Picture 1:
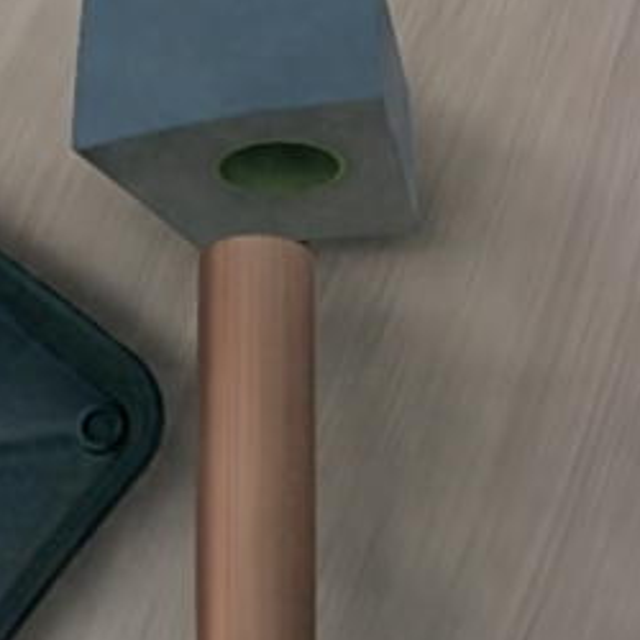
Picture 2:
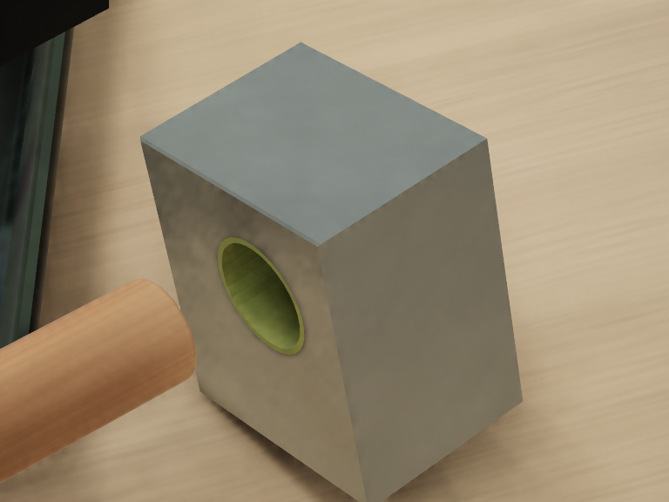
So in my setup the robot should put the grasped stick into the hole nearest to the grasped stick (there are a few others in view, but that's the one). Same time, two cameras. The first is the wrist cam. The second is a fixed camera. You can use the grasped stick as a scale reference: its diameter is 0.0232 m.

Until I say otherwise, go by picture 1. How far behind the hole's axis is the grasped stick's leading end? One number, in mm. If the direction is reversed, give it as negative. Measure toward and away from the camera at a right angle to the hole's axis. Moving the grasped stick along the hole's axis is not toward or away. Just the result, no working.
-2

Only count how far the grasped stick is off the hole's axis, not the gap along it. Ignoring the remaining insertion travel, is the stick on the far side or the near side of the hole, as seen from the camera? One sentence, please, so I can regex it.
It is on the near side.

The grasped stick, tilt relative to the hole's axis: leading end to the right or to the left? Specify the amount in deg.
Right, 1°

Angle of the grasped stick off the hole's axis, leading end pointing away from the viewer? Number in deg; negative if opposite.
5

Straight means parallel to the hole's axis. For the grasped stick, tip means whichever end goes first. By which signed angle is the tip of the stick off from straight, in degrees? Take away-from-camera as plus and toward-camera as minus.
+5°
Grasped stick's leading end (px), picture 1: x=256, y=256
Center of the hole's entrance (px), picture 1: x=279, y=168
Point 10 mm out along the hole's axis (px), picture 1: x=280, y=209
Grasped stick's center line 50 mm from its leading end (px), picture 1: x=255, y=493
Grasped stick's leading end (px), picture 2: x=164, y=327
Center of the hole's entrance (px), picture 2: x=260, y=296
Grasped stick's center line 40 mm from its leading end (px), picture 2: x=3, y=414
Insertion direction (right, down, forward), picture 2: [0.75, -0.48, 0.45]
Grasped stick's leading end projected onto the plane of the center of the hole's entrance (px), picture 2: x=245, y=276
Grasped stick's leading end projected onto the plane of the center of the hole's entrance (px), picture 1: x=255, y=165
